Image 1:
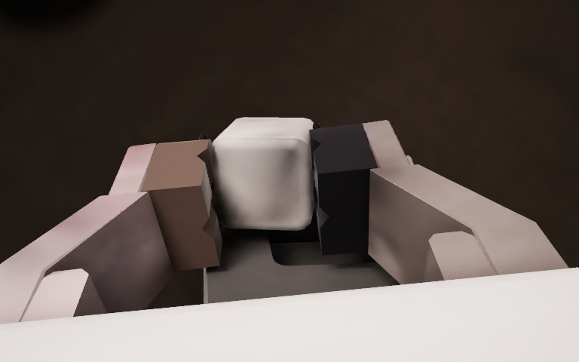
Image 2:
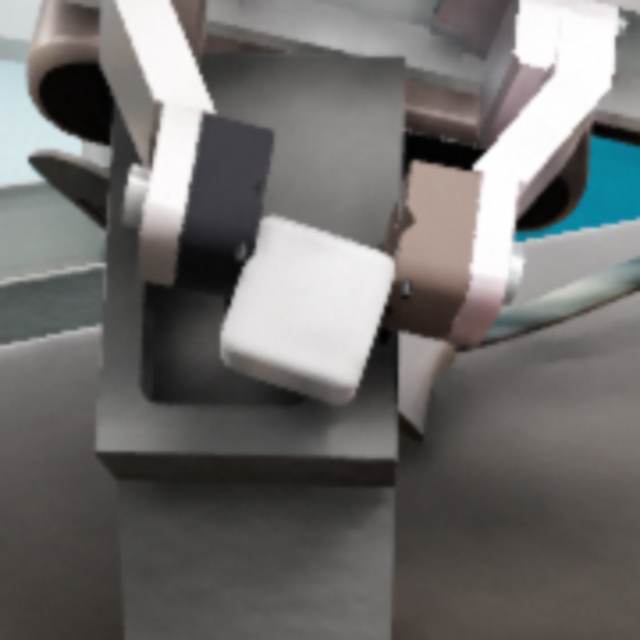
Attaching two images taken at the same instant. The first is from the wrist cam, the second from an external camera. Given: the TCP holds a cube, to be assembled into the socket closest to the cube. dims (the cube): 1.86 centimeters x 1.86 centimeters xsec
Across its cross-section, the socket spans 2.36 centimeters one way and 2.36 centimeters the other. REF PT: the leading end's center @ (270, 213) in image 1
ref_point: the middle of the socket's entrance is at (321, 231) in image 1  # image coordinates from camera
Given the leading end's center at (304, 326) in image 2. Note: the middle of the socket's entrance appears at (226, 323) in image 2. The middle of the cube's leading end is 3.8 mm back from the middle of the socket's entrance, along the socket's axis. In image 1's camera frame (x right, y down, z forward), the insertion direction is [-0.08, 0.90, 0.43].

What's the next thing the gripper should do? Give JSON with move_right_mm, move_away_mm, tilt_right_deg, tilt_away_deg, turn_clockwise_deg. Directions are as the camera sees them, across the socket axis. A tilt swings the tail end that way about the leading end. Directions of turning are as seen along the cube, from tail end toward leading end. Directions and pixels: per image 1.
{"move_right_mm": 11.1, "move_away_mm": 1.3, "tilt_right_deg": 6, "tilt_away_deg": -6, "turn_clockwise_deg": -17}
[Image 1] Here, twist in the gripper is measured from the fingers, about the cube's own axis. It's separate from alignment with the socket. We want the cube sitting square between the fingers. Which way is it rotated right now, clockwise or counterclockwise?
Right now it's rotated clockwise, by 9°.
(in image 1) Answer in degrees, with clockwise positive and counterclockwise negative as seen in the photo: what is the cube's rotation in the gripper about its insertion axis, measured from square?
+9°
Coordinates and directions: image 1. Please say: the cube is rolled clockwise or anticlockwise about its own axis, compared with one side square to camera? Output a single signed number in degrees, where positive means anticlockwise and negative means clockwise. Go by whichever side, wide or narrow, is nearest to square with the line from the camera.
-10
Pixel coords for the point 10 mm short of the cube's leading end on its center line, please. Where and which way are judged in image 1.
(268, 167)
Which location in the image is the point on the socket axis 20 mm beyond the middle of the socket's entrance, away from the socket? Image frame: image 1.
(332, 143)
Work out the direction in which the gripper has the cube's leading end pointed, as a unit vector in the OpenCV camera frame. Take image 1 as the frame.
[0.02, 0.94, 0.34]
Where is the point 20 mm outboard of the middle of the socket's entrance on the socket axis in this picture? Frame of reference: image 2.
(212, 276)
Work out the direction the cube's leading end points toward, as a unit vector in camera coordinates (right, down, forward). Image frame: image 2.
[-0.09, 0.04, 1.00]
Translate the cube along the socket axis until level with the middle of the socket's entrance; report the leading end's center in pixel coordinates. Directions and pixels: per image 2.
(305, 334)
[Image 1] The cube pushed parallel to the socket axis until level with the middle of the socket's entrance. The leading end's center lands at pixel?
(269, 229)
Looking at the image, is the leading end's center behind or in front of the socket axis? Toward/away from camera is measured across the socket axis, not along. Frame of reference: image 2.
In front
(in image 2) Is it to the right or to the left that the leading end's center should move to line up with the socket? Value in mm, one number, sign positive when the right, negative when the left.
-10
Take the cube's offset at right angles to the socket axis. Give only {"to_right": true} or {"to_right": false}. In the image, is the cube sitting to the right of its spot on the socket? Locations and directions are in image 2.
{"to_right": true}
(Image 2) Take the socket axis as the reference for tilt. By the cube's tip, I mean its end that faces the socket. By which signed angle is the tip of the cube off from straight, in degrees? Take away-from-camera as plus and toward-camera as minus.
+8°
